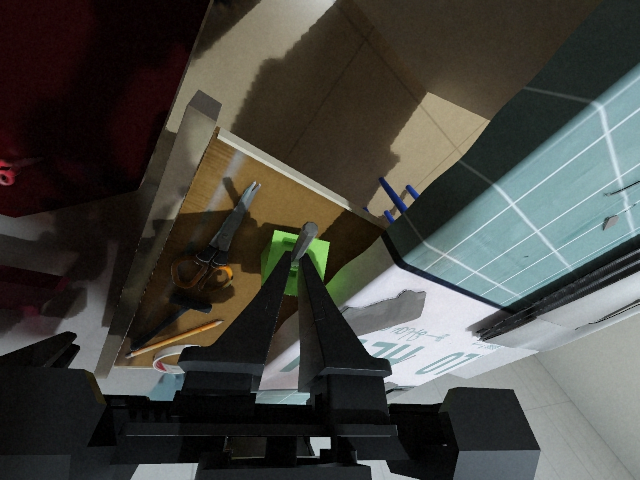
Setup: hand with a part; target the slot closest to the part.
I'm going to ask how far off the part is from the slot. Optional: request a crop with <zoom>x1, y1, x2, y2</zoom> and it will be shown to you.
<zoom>220, 220, 320, 320</zoom>
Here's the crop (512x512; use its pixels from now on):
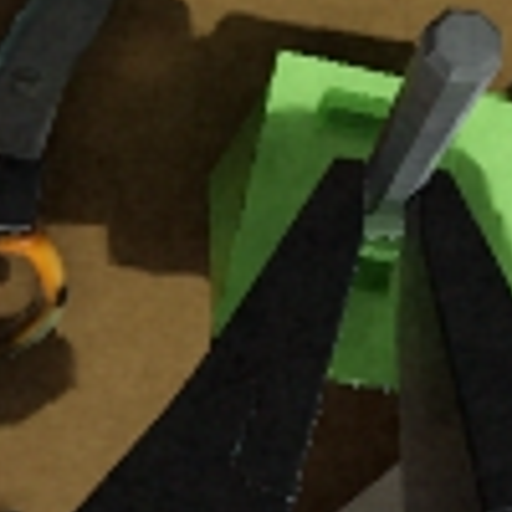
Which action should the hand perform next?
Tilt the part's rear end 4° down in the image, pivoting on its leading end. Turn it 10° clockwise, as seen from its rear end. Then slide it straight in.
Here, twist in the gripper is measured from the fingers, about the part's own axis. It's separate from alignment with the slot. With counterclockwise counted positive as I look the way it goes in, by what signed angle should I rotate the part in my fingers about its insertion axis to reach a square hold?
-6°
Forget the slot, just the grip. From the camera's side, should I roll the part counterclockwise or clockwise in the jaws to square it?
clockwise
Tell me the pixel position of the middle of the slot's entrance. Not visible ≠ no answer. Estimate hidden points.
(342, 264)
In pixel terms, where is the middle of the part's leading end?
(360, 239)
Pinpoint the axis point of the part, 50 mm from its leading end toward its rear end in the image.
(404, 156)
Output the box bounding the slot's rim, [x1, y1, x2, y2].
[281, 231, 403, 297]
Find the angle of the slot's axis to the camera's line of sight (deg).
7°
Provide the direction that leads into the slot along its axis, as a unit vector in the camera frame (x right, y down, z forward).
[-0.21, 0.22, 0.95]
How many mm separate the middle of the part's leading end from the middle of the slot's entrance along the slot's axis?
Can't tell exactly when looking along the axis: about 23 to 46 mm. A side view would help.
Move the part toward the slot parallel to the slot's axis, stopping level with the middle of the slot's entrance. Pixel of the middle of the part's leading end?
(343, 261)
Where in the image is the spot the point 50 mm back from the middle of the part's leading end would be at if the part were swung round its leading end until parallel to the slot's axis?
(398, 188)
